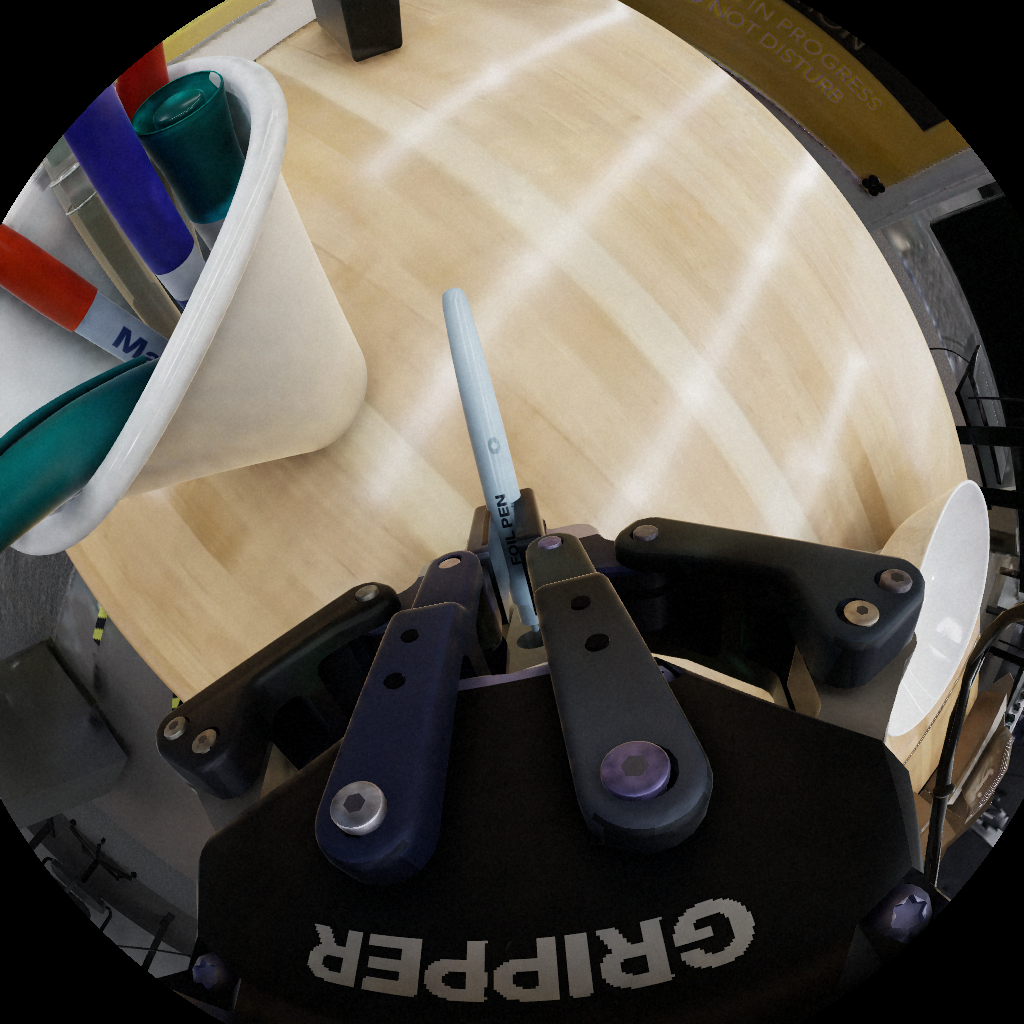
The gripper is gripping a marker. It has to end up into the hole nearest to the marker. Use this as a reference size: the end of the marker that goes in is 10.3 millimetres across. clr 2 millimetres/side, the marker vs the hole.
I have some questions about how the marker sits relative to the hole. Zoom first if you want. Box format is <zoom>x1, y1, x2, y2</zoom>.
<zoom>430, 510, 620, 700</zoom>
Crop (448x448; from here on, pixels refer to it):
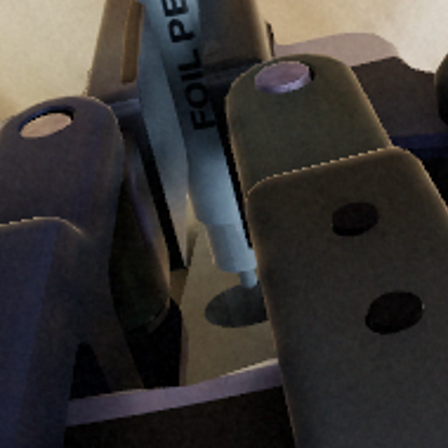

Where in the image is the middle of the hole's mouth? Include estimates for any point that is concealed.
[250, 302]

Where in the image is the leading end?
[249, 286]

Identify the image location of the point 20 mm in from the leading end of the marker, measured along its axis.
[221, 172]

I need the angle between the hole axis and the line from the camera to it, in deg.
63

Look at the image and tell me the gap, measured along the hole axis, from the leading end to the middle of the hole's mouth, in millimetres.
4.4

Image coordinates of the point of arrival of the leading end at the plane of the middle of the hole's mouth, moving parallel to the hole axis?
[256, 312]

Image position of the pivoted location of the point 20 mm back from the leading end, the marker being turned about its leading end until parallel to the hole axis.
[216, 162]

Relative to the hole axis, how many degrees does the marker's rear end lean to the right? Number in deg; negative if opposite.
1

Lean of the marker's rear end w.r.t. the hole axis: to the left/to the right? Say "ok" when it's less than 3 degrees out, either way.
ok

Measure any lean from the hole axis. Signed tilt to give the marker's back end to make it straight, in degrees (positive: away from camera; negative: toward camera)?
+10°

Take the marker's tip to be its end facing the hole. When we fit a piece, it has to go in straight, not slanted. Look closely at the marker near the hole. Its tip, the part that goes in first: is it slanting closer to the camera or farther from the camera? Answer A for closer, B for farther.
B

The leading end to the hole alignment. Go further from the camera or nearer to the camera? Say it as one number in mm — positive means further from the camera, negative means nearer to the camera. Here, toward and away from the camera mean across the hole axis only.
3.6
